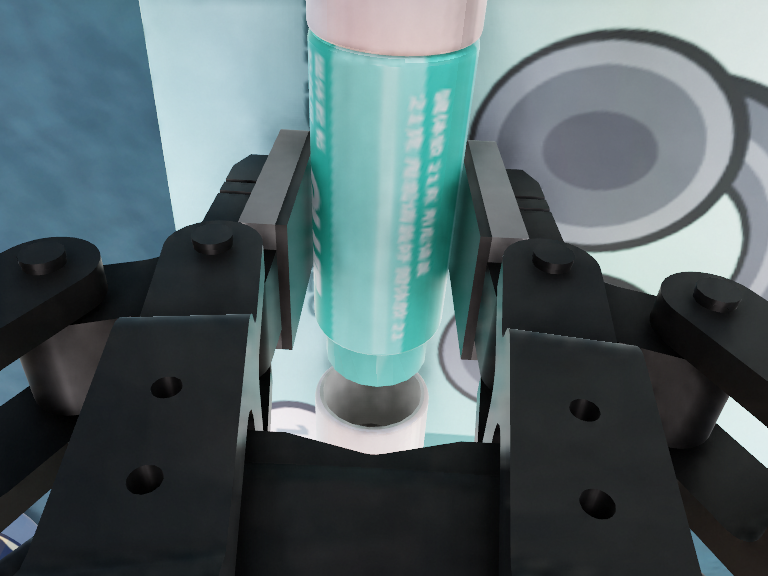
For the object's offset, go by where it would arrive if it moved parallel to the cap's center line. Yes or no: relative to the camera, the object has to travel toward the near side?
No
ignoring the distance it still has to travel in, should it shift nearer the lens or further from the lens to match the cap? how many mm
further from the lens, 2.4 mm
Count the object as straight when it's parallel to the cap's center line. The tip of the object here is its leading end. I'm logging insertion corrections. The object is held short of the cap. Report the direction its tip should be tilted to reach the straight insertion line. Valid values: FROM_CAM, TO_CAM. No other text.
TO_CAM
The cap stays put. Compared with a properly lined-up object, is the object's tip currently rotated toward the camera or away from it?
The tip is rotated 4° away from the camera.
